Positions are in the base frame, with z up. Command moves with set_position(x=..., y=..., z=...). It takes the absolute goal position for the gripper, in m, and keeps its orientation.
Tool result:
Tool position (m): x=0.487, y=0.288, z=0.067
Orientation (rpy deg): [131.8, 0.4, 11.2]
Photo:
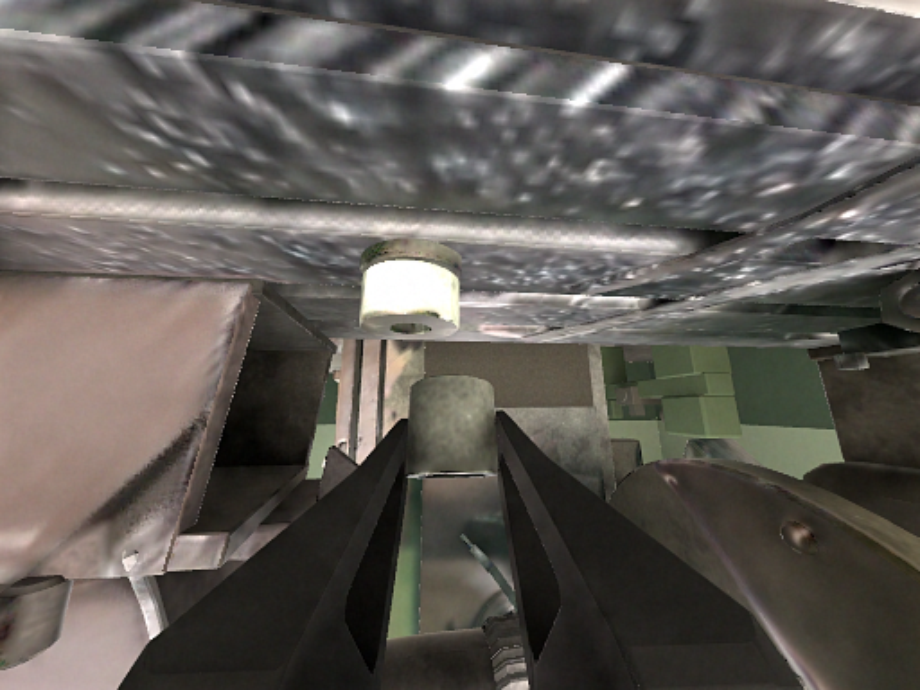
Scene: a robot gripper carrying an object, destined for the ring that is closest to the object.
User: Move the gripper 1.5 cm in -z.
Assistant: set_position(x=0.487, y=0.288, z=0.052)
